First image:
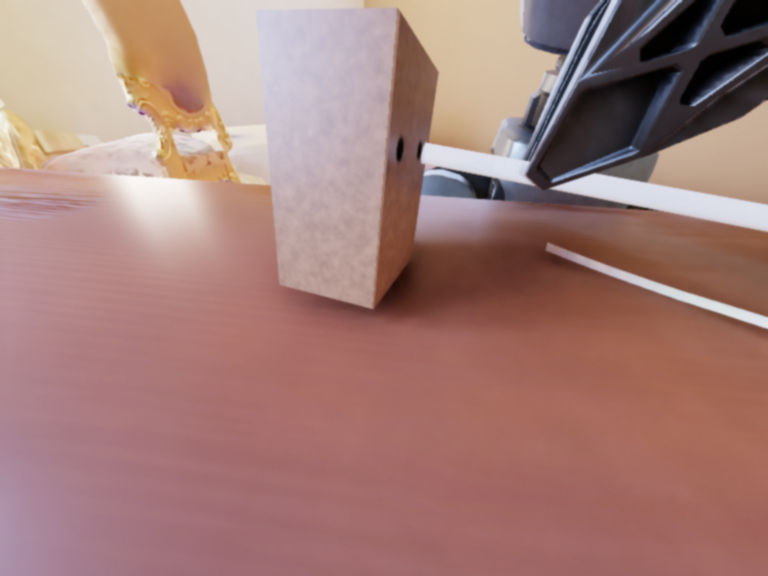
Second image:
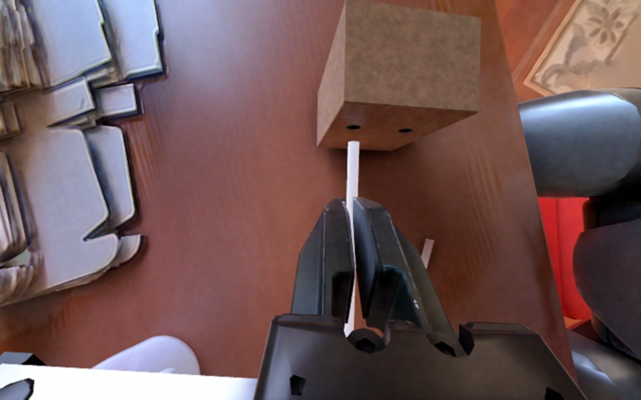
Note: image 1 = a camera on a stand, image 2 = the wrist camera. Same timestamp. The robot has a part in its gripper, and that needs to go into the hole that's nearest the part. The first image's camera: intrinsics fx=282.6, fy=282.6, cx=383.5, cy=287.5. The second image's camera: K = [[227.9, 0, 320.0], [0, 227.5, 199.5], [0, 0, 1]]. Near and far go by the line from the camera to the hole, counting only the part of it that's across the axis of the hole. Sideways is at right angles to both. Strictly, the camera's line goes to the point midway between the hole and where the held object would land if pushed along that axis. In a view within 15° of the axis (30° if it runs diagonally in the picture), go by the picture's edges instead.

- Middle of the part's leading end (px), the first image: (423, 153)
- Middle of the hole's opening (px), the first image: (400, 149)
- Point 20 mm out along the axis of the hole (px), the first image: (472, 157)
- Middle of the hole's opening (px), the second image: (353, 127)
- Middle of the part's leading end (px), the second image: (353, 142)
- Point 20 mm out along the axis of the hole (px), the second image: (352, 170)
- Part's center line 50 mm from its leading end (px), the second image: (351, 247)
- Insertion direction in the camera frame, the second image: [0.02, -1.00, -0.02]
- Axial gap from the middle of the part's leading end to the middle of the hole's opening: 6.8 mm
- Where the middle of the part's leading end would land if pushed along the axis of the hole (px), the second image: (353, 127)
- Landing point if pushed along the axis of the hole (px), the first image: (400, 150)

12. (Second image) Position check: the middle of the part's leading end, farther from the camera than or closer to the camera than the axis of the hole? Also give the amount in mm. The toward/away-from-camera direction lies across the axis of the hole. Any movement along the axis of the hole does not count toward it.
Farther, 0.2 mm

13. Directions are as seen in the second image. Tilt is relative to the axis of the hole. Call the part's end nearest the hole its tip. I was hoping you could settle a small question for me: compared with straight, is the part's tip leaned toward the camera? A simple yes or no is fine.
Yes

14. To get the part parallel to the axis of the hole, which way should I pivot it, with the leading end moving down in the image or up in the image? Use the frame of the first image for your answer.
Down
